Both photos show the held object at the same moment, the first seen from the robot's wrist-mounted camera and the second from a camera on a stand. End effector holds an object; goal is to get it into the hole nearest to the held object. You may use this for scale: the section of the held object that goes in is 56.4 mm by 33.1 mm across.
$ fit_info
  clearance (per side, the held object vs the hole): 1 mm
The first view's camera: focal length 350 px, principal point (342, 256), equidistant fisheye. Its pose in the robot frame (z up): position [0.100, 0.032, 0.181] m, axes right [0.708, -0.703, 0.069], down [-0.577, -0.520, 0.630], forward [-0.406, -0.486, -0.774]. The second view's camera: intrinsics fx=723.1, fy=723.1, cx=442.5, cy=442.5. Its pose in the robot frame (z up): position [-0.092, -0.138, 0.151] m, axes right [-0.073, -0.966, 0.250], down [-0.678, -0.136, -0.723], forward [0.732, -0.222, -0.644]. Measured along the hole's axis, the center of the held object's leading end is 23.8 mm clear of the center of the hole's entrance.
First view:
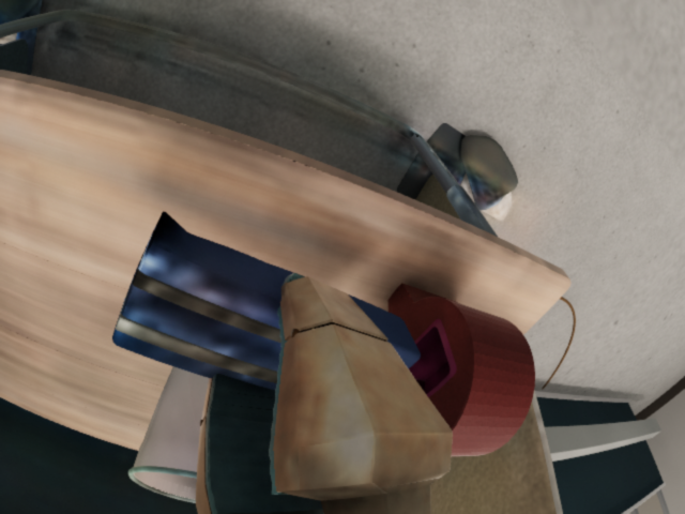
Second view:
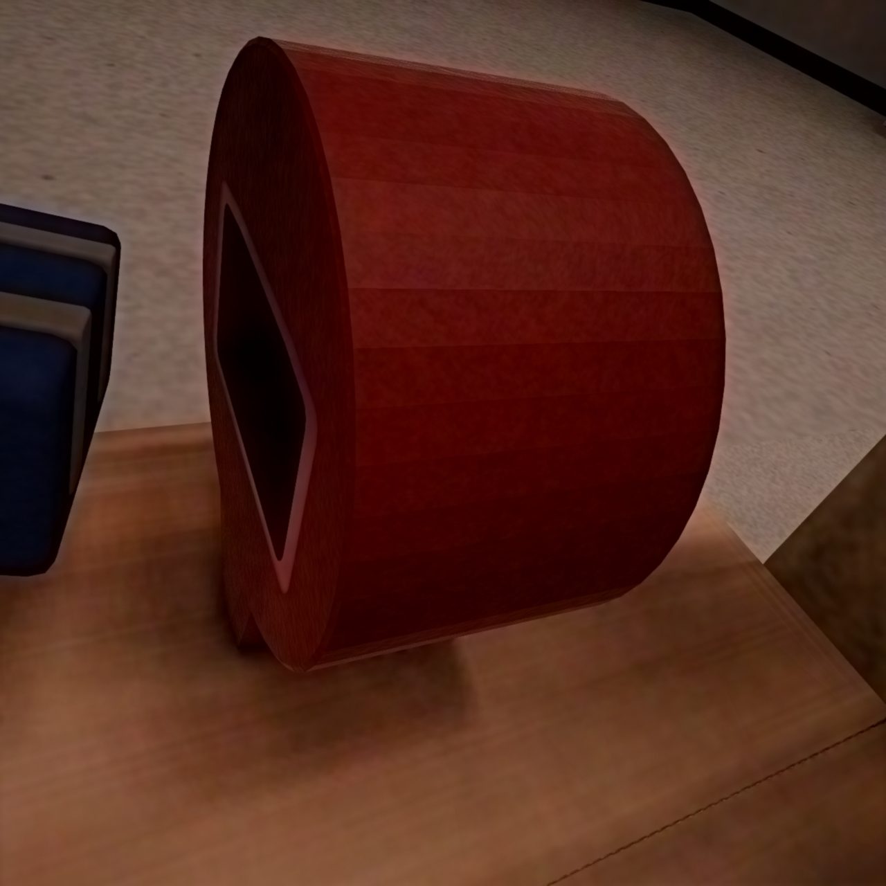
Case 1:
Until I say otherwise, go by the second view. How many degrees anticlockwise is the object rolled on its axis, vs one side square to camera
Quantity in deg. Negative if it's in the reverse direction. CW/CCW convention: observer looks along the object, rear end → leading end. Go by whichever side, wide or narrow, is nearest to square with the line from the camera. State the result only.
-31
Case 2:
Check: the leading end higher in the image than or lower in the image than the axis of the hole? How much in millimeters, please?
Lower, 0.5 mm
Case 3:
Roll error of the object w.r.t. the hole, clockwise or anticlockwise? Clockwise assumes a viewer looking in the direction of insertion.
Anticlockwise
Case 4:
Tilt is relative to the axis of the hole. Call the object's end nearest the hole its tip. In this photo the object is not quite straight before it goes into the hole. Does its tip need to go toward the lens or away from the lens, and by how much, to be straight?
Away from the lens, 7°
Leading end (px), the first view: (380, 367)
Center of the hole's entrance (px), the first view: (413, 374)
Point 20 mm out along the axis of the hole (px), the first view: (386, 369)
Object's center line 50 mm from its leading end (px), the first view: (309, 345)
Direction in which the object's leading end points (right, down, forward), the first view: [0.76, 0.40, 0.51]
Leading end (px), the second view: (95, 380)
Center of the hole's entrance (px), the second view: (251, 370)
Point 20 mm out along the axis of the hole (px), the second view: (122, 375)
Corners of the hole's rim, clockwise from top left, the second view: (225, 191), (309, 405), (280, 572), (216, 349)
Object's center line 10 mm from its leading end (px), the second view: (22, 369)
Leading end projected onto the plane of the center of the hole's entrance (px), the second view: (251, 373)
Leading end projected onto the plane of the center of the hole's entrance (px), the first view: (413, 374)
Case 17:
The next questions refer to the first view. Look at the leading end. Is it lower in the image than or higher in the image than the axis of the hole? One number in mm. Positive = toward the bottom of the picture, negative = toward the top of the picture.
-0.2
